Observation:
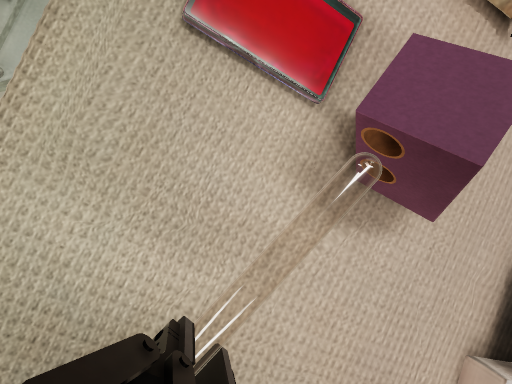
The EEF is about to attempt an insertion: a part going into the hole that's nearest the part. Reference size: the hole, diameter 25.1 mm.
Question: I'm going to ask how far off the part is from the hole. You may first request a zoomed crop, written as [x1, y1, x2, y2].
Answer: [280, 120, 470, 310]
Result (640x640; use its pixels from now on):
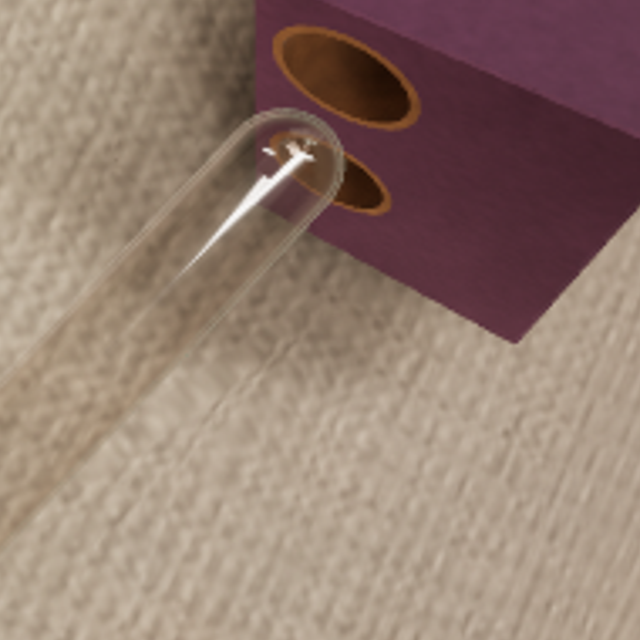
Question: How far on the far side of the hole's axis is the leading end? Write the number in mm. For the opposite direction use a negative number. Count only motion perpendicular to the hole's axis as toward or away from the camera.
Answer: -6.2
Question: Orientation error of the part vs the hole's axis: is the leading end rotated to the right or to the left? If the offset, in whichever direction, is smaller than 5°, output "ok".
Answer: Right
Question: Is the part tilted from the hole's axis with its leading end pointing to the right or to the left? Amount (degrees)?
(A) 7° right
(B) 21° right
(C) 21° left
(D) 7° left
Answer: A
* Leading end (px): (320, 126)
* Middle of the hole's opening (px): (343, 79)
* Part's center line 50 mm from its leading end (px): (125, 333)
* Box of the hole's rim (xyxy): [281, 32, 409, 123]
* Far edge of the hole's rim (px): (325, 104)
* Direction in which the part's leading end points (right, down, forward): [0.70, -0.71, 0.09]
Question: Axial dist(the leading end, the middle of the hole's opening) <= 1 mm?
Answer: No
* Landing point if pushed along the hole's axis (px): (360, 70)
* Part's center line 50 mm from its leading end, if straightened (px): (153, 356)
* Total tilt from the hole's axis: 7°
